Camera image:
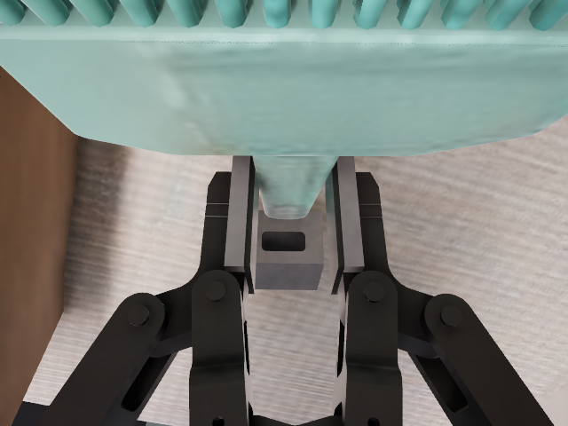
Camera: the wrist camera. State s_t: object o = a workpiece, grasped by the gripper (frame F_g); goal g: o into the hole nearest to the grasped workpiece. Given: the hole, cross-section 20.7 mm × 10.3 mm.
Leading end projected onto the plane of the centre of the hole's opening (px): (283, 241)
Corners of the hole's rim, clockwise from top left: (261, 231), (305, 231), (305, 251), (261, 250)

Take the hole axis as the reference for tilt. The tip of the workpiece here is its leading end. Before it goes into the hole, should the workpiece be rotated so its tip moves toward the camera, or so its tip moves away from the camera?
It should be rotated so its tip moves toward the camera.
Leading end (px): (286, 209)
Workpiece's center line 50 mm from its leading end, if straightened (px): (292, 135)
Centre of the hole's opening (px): (283, 241)
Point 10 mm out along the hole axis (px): (284, 231)
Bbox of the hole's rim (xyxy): [261, 231, 305, 251]

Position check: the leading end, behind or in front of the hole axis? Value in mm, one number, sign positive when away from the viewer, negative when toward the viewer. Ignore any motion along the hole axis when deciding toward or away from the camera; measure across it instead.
0

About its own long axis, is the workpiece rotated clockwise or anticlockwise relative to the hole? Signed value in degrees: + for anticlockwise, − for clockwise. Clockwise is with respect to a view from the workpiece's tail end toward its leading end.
0
